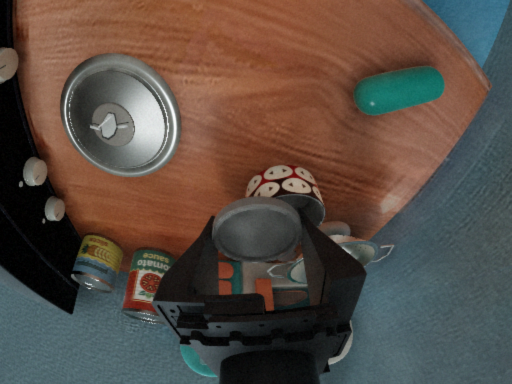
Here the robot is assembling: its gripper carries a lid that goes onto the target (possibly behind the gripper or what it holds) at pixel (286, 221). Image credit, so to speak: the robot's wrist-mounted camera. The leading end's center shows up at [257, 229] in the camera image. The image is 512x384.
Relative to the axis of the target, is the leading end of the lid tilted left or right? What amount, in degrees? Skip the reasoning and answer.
0°

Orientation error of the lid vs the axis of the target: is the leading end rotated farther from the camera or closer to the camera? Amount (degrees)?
7° farther

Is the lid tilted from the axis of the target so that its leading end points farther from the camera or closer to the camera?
farther
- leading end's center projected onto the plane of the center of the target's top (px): [256, 223]
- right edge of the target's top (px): [325, 215]
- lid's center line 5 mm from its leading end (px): [257, 234]
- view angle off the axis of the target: 55°
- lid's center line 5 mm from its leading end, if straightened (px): [257, 235]

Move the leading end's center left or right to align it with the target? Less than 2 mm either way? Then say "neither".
right
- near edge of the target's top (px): [285, 193]
